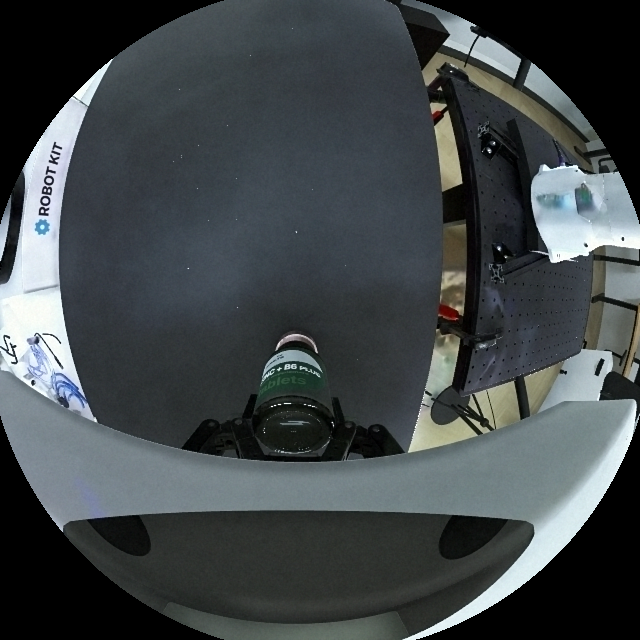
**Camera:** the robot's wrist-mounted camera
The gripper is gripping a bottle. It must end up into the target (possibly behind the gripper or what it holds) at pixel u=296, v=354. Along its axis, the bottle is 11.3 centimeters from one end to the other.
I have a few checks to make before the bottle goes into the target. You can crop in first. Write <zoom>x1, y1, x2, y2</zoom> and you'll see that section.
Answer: <zoom>220, 290, 370, 440</zoom>
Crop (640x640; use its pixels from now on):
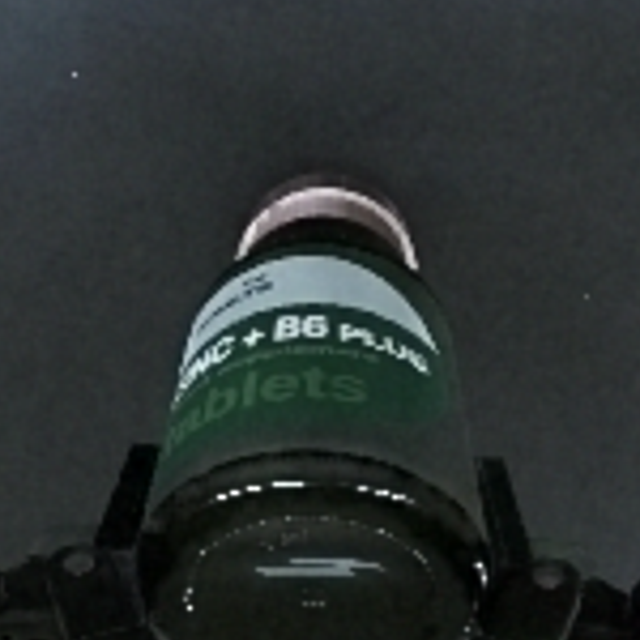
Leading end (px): [323, 294]
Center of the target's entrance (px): [325, 274]
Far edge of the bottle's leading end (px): [323, 368]
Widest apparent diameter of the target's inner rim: 165 px
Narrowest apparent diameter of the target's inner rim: 150 px
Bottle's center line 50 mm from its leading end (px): [319, 402]
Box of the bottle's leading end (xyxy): [235, 214, 412, 368]
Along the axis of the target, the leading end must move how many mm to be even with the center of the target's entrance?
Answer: Can't tell exactly at this size: about 0 to 30 mm. A closer look would help.
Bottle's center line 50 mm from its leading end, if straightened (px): [322, 382]
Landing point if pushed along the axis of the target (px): [324, 261]
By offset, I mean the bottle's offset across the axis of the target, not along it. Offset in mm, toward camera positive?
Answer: 4.2 mm
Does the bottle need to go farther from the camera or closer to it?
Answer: Farther from the camera, by 4.2 mm.
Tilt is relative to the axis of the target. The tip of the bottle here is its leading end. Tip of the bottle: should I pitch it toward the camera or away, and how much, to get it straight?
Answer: Away, 6°
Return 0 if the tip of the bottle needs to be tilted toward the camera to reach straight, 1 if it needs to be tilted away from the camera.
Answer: 1
